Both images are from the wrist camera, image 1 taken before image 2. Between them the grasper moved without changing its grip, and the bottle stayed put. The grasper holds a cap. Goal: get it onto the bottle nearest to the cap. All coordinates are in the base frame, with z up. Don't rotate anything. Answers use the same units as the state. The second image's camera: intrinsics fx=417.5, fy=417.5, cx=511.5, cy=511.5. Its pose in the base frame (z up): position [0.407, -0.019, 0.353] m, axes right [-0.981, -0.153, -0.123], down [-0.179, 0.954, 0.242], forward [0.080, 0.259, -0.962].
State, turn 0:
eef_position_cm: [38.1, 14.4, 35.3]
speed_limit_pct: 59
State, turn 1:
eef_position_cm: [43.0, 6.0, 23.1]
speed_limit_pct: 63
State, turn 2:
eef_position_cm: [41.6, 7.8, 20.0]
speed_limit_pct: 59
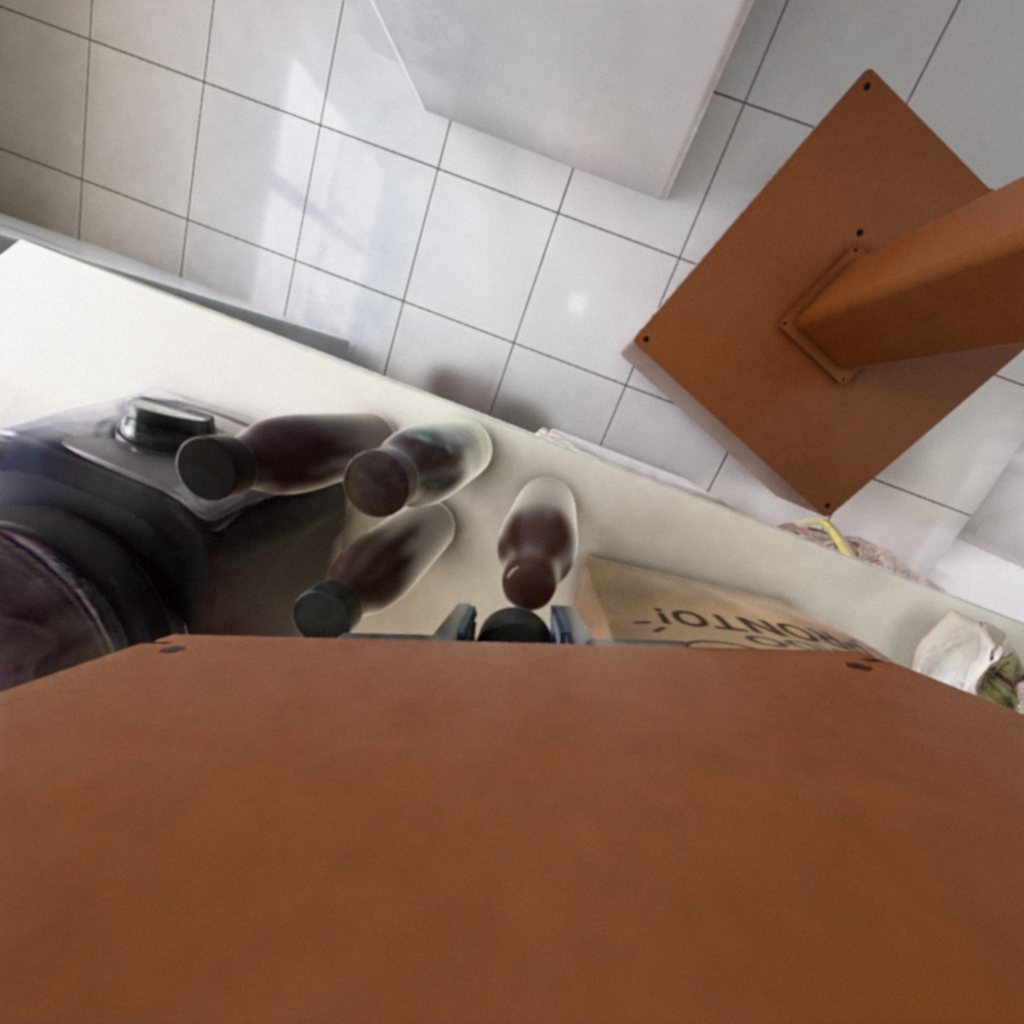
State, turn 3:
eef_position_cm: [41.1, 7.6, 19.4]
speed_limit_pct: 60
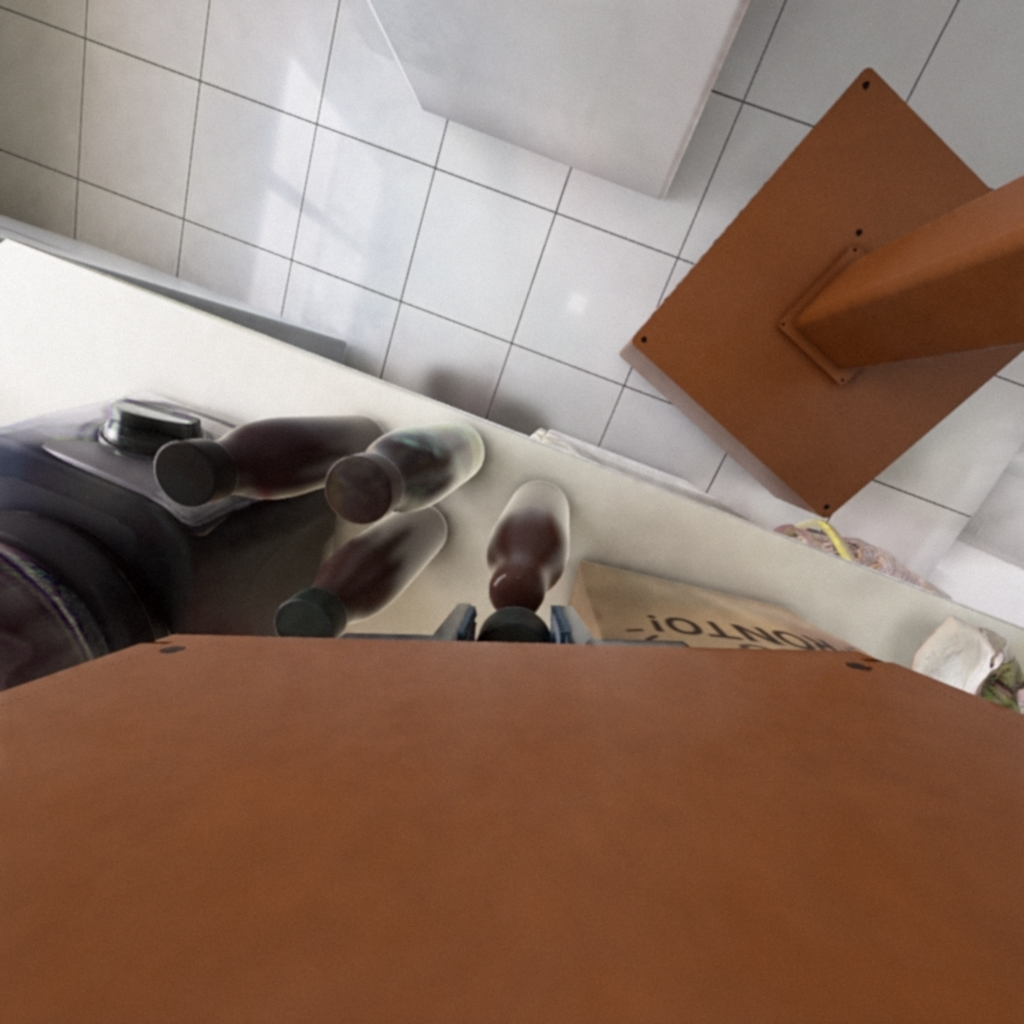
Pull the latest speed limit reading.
60%
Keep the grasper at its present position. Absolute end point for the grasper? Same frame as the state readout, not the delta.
[41.1, 7.6, 19.4]
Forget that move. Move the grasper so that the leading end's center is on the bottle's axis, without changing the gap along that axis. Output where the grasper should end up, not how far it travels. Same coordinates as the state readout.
[41.5, 6.4, 19.4]
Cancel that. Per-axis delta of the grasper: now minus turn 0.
[3.0, -6.8, -15.9]
